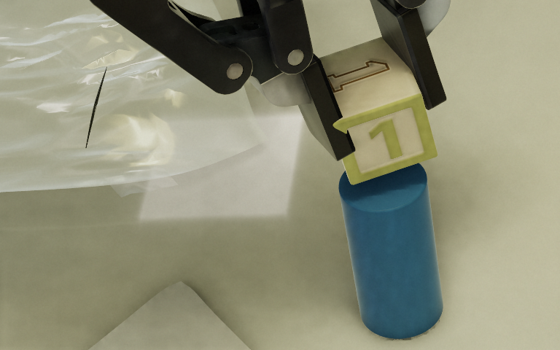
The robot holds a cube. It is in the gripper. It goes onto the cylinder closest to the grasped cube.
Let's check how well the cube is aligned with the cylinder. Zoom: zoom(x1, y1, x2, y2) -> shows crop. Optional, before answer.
zoom(260, 30, 490, 260)
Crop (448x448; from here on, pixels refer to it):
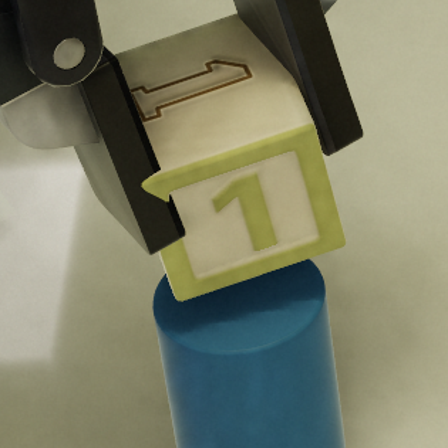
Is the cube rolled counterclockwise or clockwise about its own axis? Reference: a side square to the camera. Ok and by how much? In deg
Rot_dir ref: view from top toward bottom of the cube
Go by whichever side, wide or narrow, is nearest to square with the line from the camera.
counterclockwise, 4°
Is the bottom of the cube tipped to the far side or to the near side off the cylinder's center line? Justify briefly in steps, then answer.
Bottom at (238, 214)
30 mm back along its center line: (200, 89)
If it were straight, that would be at (216, 70)
The difference has a component of 14.3 px to the near side
At about 3.77 px/mm, that's 14.3 / 3.77 = 3.8 mm
Its top leans asin(3.8 / 30) = 7° that way, so its bottom points to the far side
Final answer: far side
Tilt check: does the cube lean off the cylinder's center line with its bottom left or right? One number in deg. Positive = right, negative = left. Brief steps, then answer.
Bottom at (238, 214)
30 mm back along its center line: (200, 89)
If it were straight, that would be at (216, 70)
The difference has a component of 19.3 px left
At about 6.3 px/mm, that's 19.3 / 6.3 = 3.1 mm
Its top leans asin(3.1 / 30) = 6° that way, so its bottom points right
Final answer: +6
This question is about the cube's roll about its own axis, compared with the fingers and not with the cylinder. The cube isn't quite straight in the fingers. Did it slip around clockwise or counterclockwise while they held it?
It slipped around clockwise, 14 degrees.
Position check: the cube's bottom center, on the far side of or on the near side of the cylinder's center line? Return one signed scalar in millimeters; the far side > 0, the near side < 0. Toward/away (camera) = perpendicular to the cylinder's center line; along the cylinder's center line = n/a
+8.1
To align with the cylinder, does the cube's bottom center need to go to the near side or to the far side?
near side
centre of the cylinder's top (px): (238, 293)
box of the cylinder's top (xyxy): [152, 238, 324, 351]
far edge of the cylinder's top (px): (230, 238)
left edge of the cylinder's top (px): (151, 306)
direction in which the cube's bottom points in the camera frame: [0.24, 0.65, 0.72]
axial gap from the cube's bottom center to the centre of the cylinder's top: 10.3 mm
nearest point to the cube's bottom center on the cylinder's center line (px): (231, 246)
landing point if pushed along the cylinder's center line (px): (244, 261)
